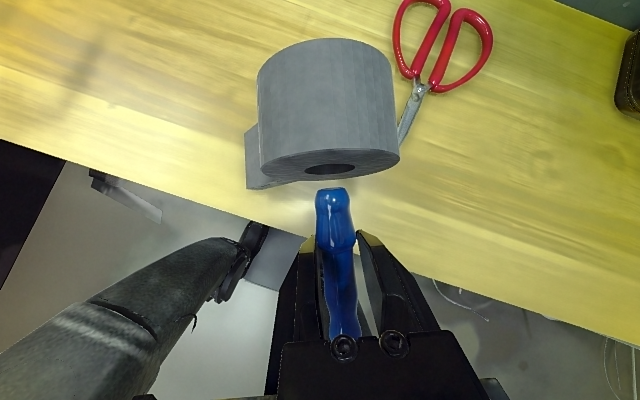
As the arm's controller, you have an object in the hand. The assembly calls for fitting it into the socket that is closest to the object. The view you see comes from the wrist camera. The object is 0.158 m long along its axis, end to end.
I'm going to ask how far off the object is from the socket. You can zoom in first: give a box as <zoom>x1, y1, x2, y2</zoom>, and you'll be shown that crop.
<zoom>230, 90, 440, 300</zoom>
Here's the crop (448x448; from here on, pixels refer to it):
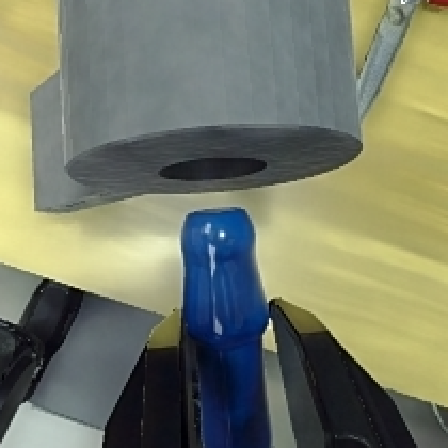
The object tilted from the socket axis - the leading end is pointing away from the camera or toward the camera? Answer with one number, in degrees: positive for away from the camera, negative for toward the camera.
-12
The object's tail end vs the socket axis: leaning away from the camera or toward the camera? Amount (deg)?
12 degrees away
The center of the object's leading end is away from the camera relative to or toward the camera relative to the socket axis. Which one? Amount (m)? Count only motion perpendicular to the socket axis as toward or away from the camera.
Hard to tell from this view: probably between 0.010 m toward and 0.002 m away. A closer look or another angle would help.
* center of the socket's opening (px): (212, 170)
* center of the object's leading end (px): (215, 210)
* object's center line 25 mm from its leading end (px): (224, 308)
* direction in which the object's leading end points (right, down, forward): [-0.10, -0.99, -0.14]
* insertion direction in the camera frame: [-0.07, -0.99, 0.08]
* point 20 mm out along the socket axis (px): (217, 248)
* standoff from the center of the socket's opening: 0.011 m
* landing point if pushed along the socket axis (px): (212, 166)
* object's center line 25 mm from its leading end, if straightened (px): (222, 313)
